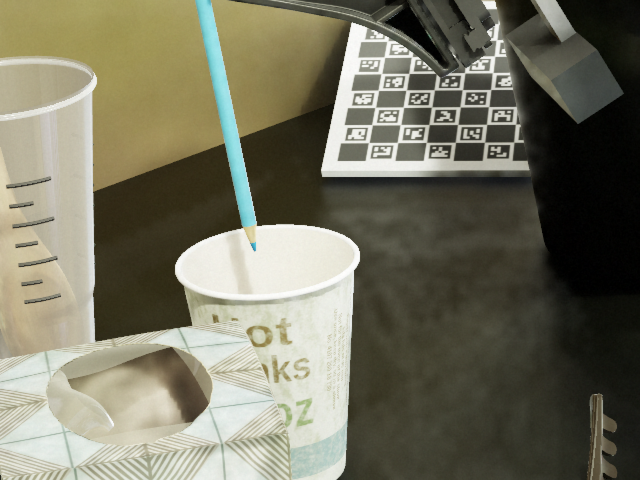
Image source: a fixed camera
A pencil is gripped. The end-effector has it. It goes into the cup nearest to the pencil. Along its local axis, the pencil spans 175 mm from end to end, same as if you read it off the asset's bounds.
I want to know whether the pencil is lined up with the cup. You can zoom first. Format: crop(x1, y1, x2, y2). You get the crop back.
crop(50, 60, 410, 420)
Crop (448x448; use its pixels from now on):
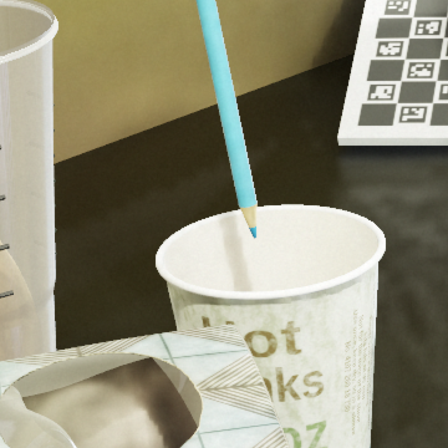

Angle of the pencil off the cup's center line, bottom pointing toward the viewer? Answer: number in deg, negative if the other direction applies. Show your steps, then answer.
If it were straight, the pencil would be seen about 68° from end-on
It's seen about 68° from end-on
Its top leans 68 - 68 = 0°
Final answer: 0

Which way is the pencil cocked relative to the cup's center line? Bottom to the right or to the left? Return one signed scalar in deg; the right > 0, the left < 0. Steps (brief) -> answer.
Bottom at (255, 238)
50 mm back along its center line: (230, 118)
If it were straight, that would be at (243, 116)
The difference has a component of 13.8 px to the left
At about 2.64 px/mm, that's 13.8 / 2.64 = 5.2 mm
Its top leans asin(5.2 / 50) = 6° that way, so its bottom points to the right
Final answer: 6
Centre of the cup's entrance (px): (270, 247)
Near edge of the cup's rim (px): (274, 290)
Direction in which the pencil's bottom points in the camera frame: [0.18, 0.91, 0.37]
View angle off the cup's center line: 67°
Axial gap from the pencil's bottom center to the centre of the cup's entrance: 4.7 mm
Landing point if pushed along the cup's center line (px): (256, 249)
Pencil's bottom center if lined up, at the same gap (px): (269, 236)
